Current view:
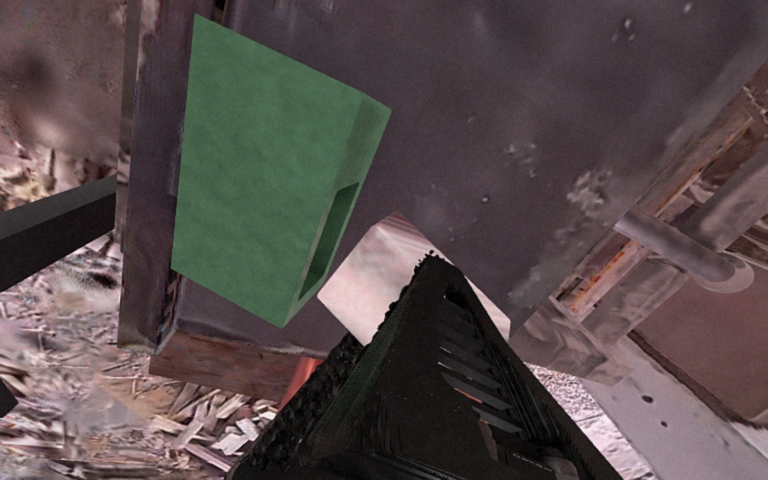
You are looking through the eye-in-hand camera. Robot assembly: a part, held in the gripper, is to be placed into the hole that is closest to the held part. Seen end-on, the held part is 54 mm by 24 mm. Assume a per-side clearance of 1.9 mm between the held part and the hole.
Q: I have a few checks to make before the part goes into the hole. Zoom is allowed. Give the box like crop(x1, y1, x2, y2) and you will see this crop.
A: crop(220, 120, 460, 360)
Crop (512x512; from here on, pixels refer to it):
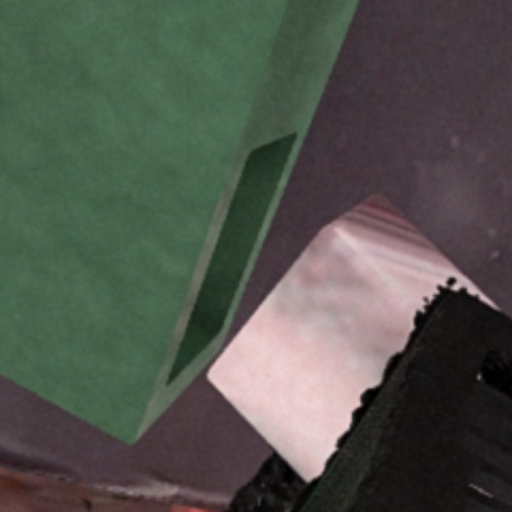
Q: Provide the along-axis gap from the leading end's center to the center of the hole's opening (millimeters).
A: 14
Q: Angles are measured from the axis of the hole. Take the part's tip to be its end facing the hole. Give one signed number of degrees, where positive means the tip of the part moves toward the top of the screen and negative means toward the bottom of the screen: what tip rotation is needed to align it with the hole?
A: -18
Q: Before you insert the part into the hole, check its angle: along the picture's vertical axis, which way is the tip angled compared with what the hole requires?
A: Up
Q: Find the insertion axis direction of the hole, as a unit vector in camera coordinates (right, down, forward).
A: [-0.89, -0.45, 0.06]
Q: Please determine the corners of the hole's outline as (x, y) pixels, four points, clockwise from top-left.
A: (249, 150), (298, 131), (220, 332), (163, 390)
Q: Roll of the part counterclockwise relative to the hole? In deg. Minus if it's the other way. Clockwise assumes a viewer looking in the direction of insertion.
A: 11
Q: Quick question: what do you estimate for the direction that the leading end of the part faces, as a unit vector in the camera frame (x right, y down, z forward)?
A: [-0.71, -0.70, 0.08]
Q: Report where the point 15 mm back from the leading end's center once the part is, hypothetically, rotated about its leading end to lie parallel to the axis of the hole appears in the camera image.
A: (347, 319)
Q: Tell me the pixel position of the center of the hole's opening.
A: (232, 259)
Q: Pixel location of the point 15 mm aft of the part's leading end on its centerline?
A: (334, 336)
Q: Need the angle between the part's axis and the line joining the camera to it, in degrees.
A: 83
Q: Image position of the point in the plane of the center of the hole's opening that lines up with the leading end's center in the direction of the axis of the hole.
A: (231, 258)
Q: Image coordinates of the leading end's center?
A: (286, 287)
